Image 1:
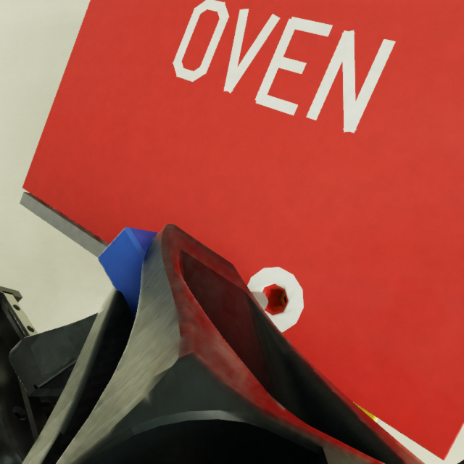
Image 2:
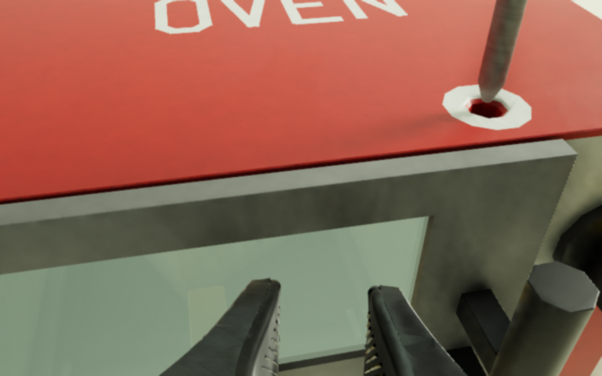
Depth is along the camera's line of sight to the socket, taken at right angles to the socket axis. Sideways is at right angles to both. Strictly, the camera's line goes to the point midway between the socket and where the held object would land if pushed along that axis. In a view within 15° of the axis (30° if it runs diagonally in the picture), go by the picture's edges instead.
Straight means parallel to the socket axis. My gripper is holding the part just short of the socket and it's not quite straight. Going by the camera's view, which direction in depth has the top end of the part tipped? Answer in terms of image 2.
Away from the camera

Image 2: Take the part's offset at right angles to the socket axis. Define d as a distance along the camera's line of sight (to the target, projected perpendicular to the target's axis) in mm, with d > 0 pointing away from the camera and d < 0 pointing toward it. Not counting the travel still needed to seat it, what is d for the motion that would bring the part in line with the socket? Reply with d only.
1.6

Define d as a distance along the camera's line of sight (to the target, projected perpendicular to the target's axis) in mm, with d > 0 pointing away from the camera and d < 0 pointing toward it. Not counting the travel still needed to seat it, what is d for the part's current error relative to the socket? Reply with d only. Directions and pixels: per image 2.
-1.6
